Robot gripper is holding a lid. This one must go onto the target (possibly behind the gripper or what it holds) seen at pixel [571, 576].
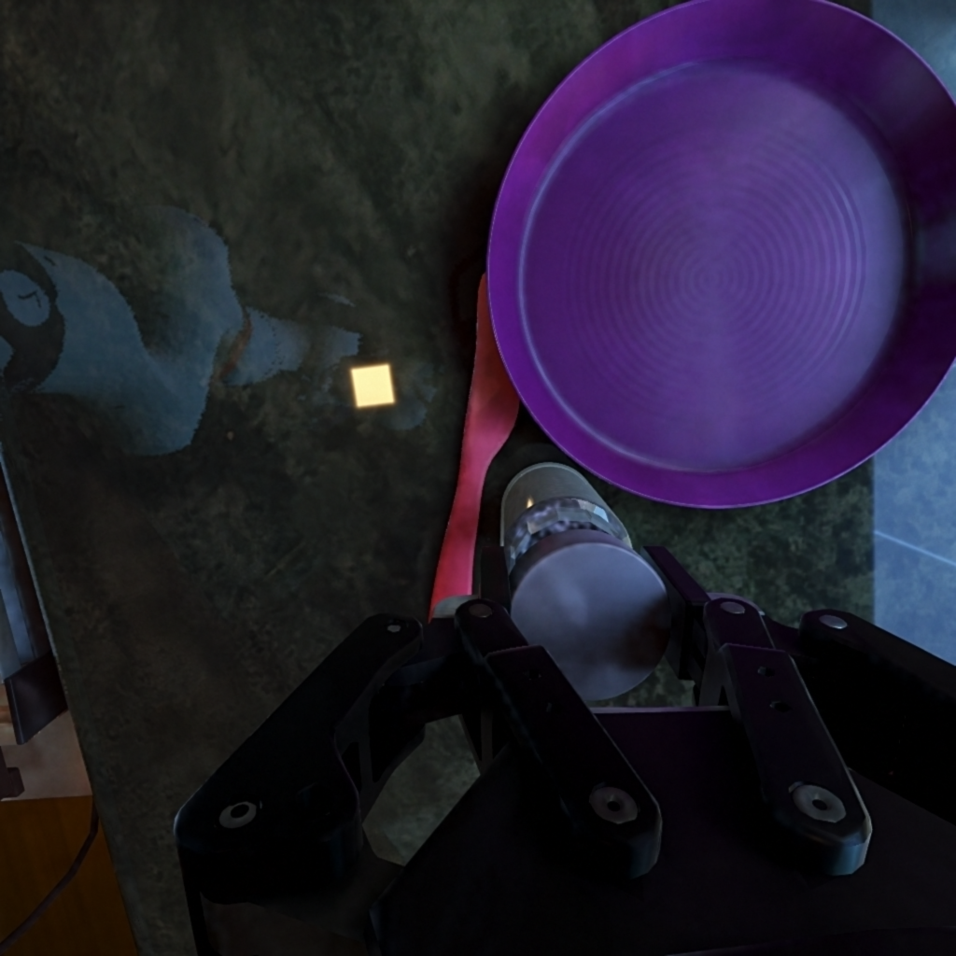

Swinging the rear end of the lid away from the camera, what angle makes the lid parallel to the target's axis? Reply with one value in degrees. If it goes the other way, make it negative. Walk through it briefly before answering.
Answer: If it were straight, the lid would be seen about 24° from end-on
It's seen about 23° from end-on
Its rear end leans 24 - 23 = 1° towards the camera, so its leading end points away from the camera
So: +1

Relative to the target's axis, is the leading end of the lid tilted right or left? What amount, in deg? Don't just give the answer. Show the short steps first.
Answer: Leading end at (578, 603)
10 mm back along its center line: (585, 616)
If it were straight, that would be at (583, 618)
The difference has a component of 2.5 px right
At about 3.81 px/mm, that's 2.5 / 3.81 = 0.7 mm
Its rear end leans asin(0.7 / 10) = 4° that way, so its leading end points left
So: 4 degrees left

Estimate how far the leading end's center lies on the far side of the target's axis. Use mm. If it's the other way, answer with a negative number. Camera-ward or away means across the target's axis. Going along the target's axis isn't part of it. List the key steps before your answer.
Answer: Leading end at (578, 603), target at (571, 576)
Gap along the axis ≈ 7.7 mm
Pushed straight on, it lands at (575, 592)
Its miss has a component of 17.1 px away from the camera
Scale that way ≈ 3.23 px/mm
Offset = 17.1 / 3.23 = 5.3 mm
So: +5.3
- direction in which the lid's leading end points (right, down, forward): [-0.01, -0.13, 0.99]
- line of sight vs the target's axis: 21 degrees
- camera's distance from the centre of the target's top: 16.7 cm
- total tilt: 4 degrees
